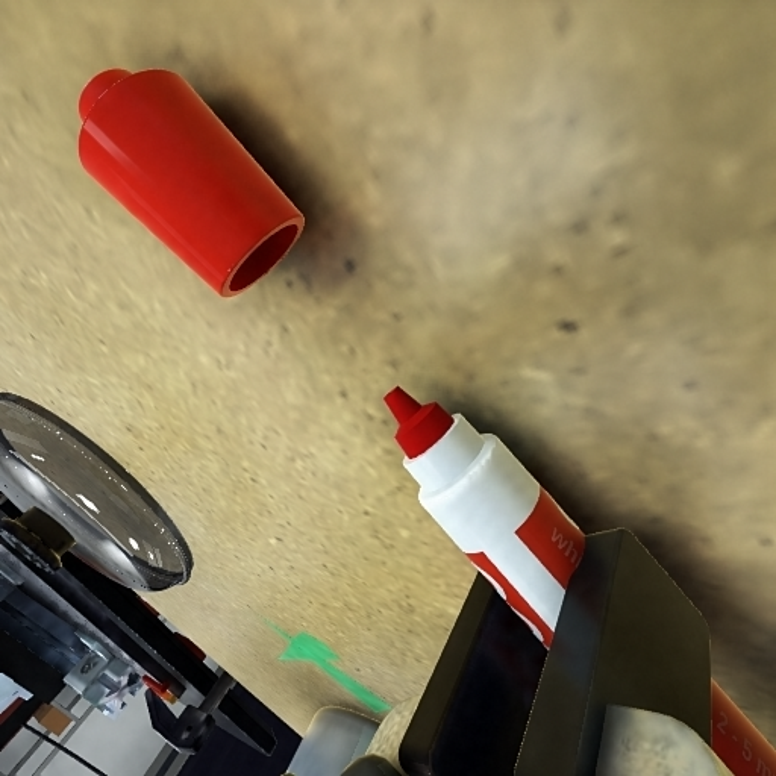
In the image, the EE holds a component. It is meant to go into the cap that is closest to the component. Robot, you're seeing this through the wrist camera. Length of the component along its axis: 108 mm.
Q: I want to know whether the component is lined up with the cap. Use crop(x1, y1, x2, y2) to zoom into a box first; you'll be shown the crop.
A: crop(90, 160, 550, 620)
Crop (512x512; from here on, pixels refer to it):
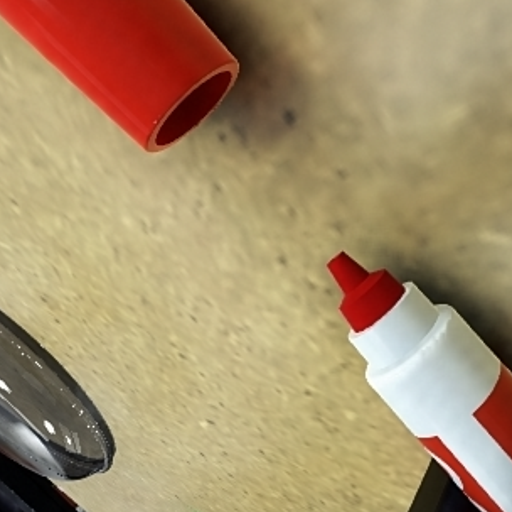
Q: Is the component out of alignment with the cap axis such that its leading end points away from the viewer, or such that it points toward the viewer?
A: Away
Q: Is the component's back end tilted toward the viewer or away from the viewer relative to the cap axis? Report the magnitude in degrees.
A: Toward, 6 deg
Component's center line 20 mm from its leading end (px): [424, 360]
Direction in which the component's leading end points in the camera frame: [-0.66, -0.75, -0.05]
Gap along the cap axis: 27 mm
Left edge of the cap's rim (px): [157, 145]
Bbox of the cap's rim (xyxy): [155, 71, 231, 145]
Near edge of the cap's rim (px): [184, 98]
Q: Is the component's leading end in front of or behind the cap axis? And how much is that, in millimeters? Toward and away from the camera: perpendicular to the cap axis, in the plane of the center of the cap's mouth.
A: Behind, 3 mm
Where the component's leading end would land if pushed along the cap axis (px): [196, 115]
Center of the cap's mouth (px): [194, 109]
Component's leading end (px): [334, 258]
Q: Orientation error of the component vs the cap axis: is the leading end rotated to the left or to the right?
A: Right
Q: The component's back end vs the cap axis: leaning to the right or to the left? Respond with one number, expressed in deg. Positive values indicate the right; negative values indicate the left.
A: -3
